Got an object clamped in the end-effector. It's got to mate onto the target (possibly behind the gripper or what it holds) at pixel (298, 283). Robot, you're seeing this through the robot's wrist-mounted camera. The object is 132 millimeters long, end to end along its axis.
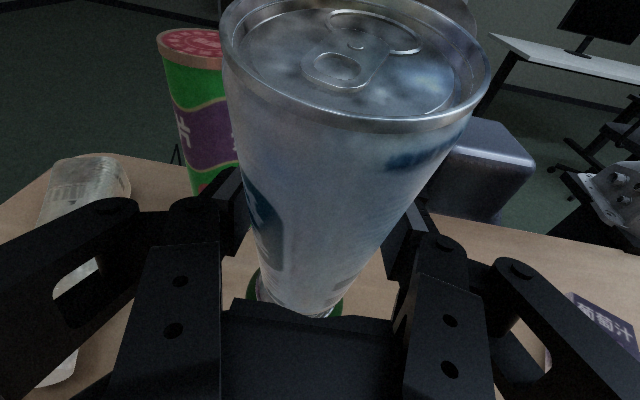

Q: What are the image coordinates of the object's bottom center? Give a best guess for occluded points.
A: (306, 269)
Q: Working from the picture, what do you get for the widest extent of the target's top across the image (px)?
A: 84
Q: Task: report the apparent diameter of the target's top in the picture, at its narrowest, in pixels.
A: 77
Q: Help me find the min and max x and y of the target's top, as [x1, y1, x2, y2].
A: [255, 249, 339, 327]
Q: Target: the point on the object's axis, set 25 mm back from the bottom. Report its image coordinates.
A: (310, 253)
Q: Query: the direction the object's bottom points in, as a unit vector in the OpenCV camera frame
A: [-0.12, 0.55, 0.82]
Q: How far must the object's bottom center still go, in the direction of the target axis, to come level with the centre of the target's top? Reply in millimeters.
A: 15 mm
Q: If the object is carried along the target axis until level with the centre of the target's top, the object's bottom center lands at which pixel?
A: (303, 281)
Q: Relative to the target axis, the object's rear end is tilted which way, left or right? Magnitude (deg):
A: 1° left
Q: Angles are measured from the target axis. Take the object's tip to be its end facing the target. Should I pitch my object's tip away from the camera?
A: No.
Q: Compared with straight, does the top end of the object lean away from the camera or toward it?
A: toward
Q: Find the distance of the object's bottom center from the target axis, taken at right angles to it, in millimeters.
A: 4
